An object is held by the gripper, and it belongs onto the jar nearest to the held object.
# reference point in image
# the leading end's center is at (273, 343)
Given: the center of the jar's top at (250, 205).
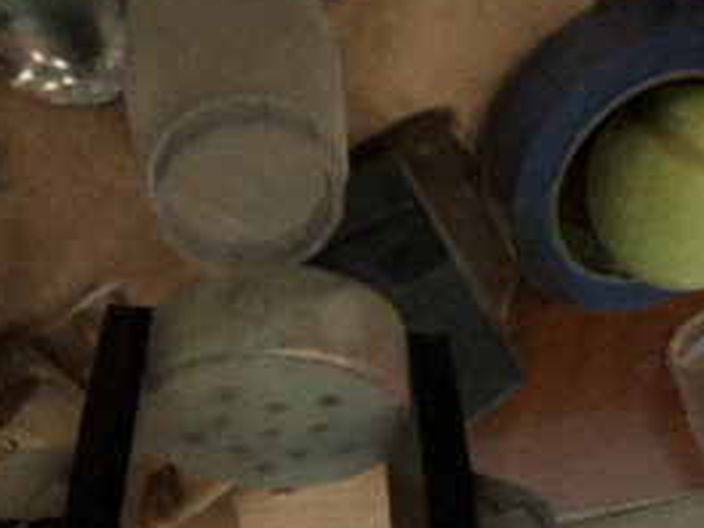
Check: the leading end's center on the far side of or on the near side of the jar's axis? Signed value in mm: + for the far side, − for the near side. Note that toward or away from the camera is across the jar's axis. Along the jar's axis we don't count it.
0
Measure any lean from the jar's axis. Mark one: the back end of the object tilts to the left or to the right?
left
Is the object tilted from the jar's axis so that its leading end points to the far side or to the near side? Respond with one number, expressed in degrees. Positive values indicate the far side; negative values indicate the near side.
-9
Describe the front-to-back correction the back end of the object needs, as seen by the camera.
Leaning toward the camera
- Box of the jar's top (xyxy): [155, 123, 344, 278]
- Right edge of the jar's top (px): (345, 191)
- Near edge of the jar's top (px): (238, 124)
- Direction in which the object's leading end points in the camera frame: [-0.05, -0.68, 0.73]
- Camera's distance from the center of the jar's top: 17.9 cm
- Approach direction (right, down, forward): [-0.19, -0.54, 0.82]
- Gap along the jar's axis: 37 mm
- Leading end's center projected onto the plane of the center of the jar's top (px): (251, 205)
